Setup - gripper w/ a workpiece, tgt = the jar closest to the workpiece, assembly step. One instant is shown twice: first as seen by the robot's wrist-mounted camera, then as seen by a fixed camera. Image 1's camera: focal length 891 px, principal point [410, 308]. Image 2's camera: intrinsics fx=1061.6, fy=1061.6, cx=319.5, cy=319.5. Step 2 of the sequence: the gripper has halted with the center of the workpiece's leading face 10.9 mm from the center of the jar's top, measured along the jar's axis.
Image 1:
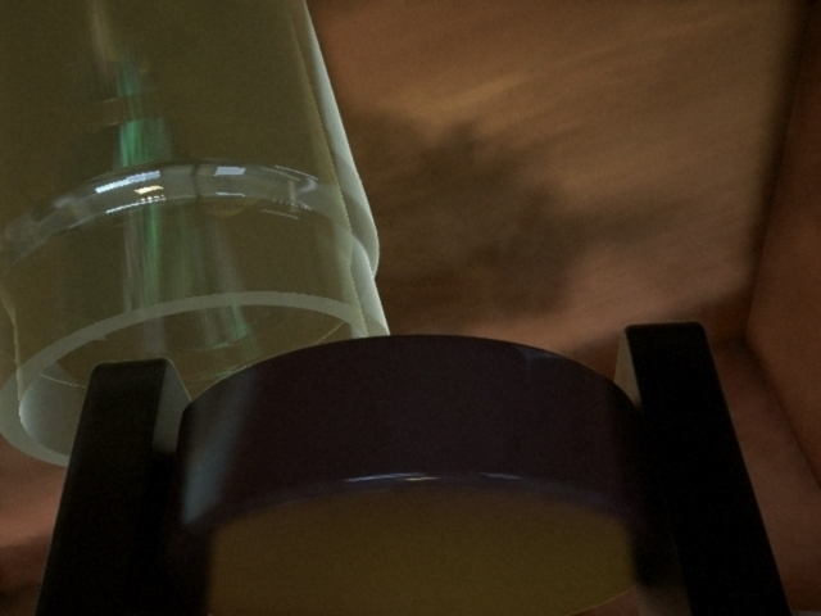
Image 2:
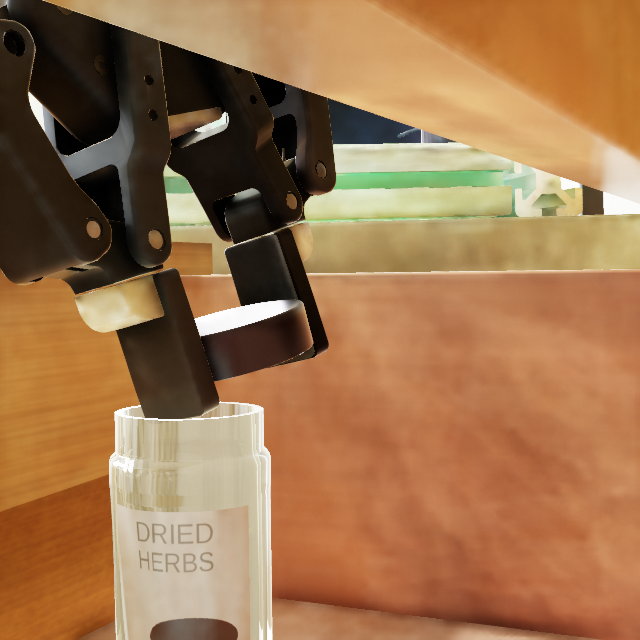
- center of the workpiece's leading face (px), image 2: [235, 362]
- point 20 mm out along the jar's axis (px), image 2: [187, 332]
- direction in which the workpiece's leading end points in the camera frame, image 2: [0.23, 0.96, 0.15]
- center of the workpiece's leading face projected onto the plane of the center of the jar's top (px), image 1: [380, 355]
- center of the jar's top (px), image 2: [189, 409]
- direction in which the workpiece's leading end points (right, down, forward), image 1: [-0.04, -0.83, 0.56]
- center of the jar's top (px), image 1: [206, 397]
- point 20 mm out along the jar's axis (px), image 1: [239, 598]
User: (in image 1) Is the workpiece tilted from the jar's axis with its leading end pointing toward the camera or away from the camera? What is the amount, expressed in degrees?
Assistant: 5° away
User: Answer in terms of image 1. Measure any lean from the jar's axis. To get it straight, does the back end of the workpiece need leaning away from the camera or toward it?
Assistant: Away from the camera
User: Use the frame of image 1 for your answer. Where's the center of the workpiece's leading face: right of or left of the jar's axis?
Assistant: right
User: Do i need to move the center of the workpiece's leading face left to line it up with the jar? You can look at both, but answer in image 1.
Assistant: yes
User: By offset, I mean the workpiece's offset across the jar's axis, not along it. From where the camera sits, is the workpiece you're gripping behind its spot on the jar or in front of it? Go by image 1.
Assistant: In front
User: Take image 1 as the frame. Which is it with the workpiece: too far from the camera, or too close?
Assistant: Too close to the camera, 0.8 mm.
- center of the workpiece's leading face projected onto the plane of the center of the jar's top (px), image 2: [236, 402]
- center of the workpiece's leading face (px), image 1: [406, 454]
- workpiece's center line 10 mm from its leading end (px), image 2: [226, 327]
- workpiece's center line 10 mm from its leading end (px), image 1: [410, 557]
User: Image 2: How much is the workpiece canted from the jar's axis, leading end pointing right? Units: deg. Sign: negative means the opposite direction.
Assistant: 13
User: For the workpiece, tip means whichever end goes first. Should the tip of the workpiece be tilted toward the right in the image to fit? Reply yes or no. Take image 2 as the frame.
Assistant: no
